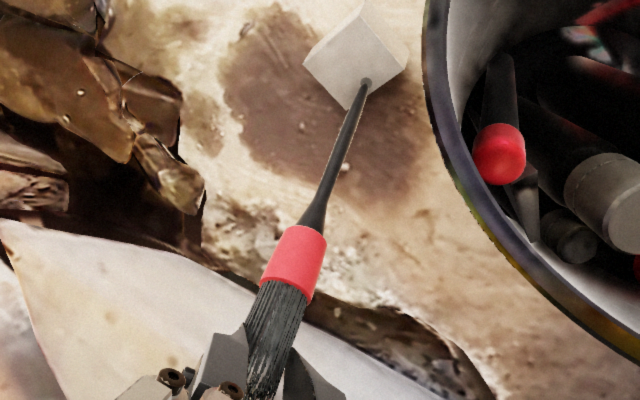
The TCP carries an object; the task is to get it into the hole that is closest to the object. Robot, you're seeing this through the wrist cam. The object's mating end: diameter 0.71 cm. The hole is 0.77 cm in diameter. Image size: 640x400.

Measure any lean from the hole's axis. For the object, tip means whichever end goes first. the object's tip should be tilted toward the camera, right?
no
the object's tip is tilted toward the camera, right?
yes
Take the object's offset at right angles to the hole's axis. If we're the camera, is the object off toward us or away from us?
away from us
